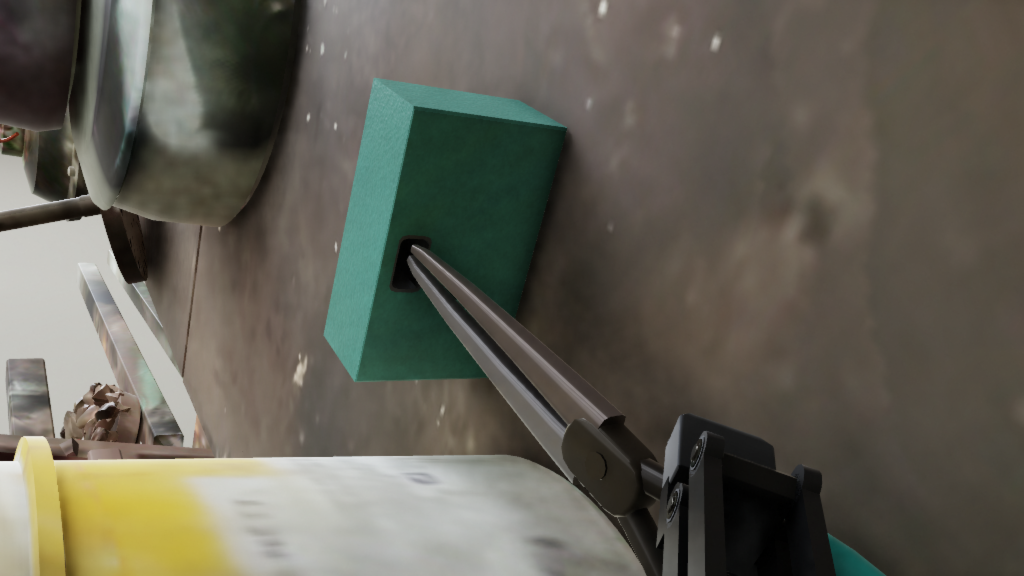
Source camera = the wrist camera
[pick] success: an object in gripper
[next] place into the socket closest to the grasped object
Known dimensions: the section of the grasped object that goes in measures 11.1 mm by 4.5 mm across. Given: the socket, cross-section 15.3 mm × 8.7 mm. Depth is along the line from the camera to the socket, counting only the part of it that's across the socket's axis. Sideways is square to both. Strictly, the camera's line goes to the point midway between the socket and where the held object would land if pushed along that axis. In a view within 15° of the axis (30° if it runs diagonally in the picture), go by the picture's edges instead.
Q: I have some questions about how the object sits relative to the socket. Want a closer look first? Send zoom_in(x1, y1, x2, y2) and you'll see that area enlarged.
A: zoom_in(350, 160, 540, 350)
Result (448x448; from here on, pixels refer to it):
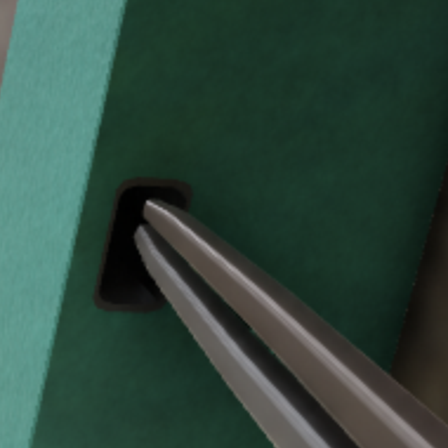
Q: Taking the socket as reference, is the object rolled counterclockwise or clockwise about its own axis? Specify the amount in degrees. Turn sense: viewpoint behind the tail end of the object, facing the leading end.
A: Clockwise, 2°
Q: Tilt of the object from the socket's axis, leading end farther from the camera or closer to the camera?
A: Closer
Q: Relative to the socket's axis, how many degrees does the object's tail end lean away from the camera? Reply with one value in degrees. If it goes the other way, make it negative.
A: 12
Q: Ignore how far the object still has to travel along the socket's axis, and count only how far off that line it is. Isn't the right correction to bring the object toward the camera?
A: No
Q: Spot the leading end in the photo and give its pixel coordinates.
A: [147, 219]
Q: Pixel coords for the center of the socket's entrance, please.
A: [142, 245]
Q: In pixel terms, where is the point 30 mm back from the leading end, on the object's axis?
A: [286, 365]
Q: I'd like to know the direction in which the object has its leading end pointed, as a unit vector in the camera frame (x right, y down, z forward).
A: [-0.56, -0.54, 0.62]
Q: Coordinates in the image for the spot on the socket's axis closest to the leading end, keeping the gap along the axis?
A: [158, 262]
